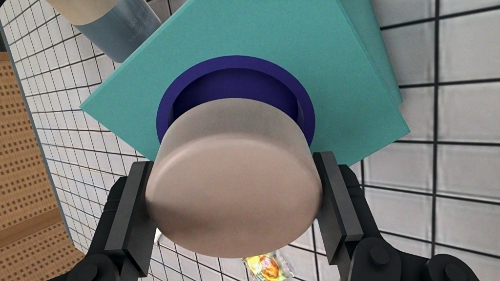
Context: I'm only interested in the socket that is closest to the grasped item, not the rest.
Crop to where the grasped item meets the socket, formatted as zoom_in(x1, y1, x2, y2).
zoom_in(120, 20, 360, 260)
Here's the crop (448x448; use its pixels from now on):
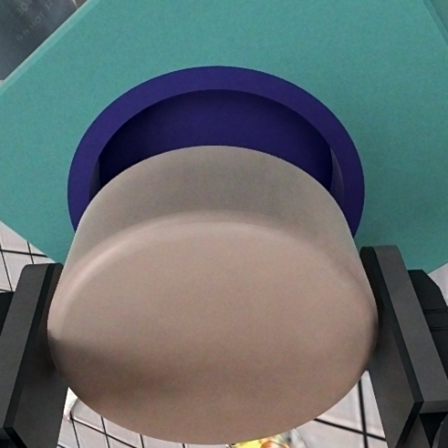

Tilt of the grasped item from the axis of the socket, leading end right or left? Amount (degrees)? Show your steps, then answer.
Leading end at (214, 267)
20 mm back along its center line: (215, 331)
If it were straight, that would be at (216, 330)
The difference has a component of 0.7 px left
At about 4.97 px/mm, that's 0.7 / 4.97 = 0.1 mm
Its tail end leans asin(0.1 / 20) = 0° that way
Answer: 0°

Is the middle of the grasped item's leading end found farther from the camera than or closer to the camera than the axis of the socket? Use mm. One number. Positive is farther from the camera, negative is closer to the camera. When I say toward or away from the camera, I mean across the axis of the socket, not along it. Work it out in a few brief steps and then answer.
Leading end at (214, 267), socket at (218, 211)
Gap along the axis ≈ 22.4 mm
Pushed straight in, it lands at (213, 214)
Its miss has a component of 3.4 px farther from the camera
Scale that way ≈ 3.13 px/mm
Offset = 3.4 / 3.13 = 1.1 mm
Answer: 1.1

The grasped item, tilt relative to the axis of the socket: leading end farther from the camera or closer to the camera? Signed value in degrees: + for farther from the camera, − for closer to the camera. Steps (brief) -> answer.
Leading end at (214, 267)
20 mm back along its center line: (215, 331)
If it were straight, that would be at (216, 330)
The difference has a component of 1.0 px farther from the camera
At about 3.52 px/mm, that's 1.0 / 3.52 = 0.3 mm
Its tail end leans asin(0.3 / 20) = 1° that way, so its leading end points closer to the camera
Answer: -1

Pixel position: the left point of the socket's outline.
(90, 214)

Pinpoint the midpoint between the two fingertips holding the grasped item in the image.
(215, 283)

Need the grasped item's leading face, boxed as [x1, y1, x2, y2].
[74, 144, 351, 359]

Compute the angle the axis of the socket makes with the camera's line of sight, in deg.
33°

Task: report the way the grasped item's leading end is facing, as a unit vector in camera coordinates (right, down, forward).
[-0.05, -0.58, 0.81]

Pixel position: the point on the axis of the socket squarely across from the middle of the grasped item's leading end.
(220, 264)
